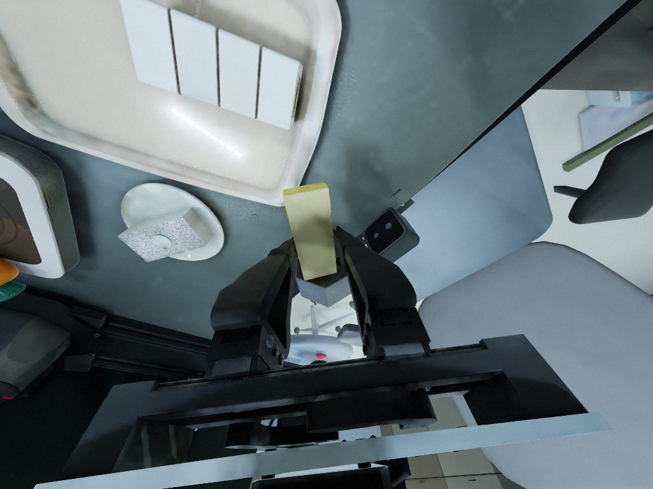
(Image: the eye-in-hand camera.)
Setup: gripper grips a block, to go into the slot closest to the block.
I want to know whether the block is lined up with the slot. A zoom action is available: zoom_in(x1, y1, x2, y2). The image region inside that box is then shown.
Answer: zoom_in(230, 130, 420, 320)
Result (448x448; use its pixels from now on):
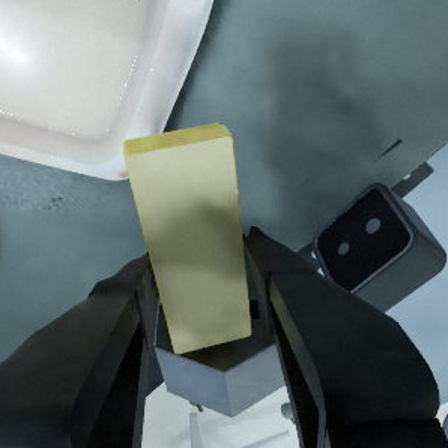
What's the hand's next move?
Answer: Roll the block 12° clockwise, as seen from its rear end. Move the block 5.5 mm to the right and 13.8 mm further from the camera. Then slide it straight in.
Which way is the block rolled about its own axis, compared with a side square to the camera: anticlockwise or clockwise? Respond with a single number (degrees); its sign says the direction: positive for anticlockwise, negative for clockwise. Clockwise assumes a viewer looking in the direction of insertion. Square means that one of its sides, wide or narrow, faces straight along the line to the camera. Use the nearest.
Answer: +5
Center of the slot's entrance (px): (222, 312)
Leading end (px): (211, 336)
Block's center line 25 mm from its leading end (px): (202, 285)
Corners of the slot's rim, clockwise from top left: (185, 306), (257, 299), (260, 318), (184, 326)
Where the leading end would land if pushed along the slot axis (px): (212, 340)
